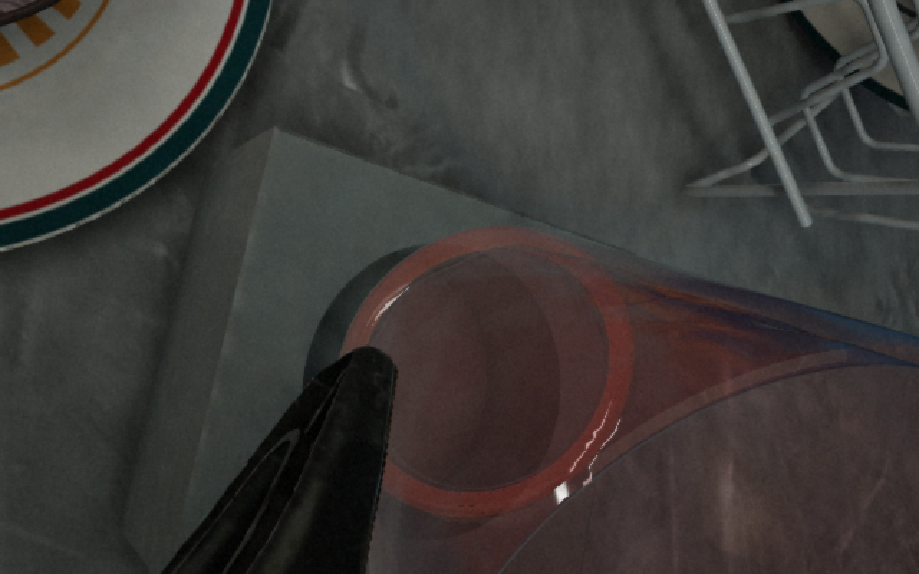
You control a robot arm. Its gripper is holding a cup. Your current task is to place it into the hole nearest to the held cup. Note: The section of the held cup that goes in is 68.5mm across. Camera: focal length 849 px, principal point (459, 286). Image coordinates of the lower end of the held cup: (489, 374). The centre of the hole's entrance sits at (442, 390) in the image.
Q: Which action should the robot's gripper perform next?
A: Swing the cup's tail end 20.0° toward the top of the picture and 11.0° away from the viewer, pivoting on its leading end. Shift the cup 4.6 mm toward the bottom of the picture and 9.2 mm away from the viewer. Then guide it straight in.
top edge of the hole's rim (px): (461, 246)
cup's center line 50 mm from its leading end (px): (597, 506)
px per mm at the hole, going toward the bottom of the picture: 4.3
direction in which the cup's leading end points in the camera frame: [-0.27, -0.28, 0.92]
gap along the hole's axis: 33.6 mm
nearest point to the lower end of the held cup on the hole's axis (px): (524, 402)
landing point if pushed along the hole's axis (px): (410, 366)
